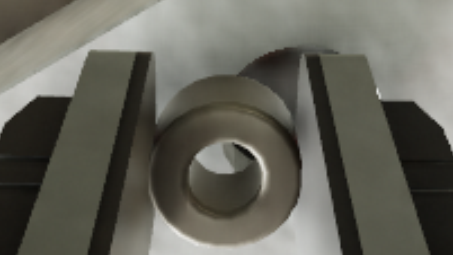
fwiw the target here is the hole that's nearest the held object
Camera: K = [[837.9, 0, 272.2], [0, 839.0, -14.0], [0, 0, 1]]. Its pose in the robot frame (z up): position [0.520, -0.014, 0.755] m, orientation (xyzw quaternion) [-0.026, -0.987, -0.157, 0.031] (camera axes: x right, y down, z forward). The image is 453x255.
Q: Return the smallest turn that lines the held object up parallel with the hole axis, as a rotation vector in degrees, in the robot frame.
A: [-6, -1, 0]

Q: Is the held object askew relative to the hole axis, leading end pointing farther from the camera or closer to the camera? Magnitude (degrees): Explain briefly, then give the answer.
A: If it were straight, the held object would be seen about 28° from end-on
It's seen about 22° from end-on
Its rear end leans 28 - 22 = 6° closer to the camera, so its leading end points farther from the camera
So: 6° farther

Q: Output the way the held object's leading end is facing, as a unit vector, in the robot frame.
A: [-0.01, 0.11, -0.99]

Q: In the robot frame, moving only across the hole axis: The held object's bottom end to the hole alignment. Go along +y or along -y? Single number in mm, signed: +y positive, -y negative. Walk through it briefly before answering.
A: Move right ≈ 9.3 mm, along [-1.00, -0.07, 0.00]
Move farther from the camera ≈ 0.2 mm, along [-0.07, 1.00, 0.00]
y: 9.3 × -0.07 + 0.2 × 1.0 = -0.5 mm
So: -0.5

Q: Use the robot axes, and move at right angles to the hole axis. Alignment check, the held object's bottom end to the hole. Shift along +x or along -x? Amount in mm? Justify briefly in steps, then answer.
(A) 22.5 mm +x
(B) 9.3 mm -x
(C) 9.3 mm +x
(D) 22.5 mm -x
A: Move right ≈ 9.3 mm, along [-1.00, -0.07, 0.00]
Move farther from the camera ≈ 0.2 mm, along [-0.07, 1.00, 0.00]
x: 9.3 × -1.0 + 0.2 × -0.07 = -9.3 mm
So: B

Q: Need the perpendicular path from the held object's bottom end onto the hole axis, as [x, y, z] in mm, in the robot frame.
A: [-9.3, -0.5, 0.0]

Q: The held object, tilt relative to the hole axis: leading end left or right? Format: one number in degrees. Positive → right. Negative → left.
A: 0

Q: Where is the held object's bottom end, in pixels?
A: [225, 140]

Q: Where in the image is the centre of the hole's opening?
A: [300, 123]

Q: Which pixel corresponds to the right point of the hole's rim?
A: [383, 112]

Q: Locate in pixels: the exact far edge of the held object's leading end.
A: [234, 205]

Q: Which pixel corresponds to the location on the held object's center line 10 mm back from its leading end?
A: [225, 176]

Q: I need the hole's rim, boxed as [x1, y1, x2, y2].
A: [217, 45, 383, 196]

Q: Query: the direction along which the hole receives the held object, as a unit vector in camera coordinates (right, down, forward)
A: [-0.07, -0.31, 0.95]

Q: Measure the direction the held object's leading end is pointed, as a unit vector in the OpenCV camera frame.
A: [-0.05, -0.21, 0.98]

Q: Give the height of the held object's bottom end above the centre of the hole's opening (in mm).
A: 2.1

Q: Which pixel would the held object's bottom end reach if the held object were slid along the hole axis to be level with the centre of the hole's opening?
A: [225, 132]

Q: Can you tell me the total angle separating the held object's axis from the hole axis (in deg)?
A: 6
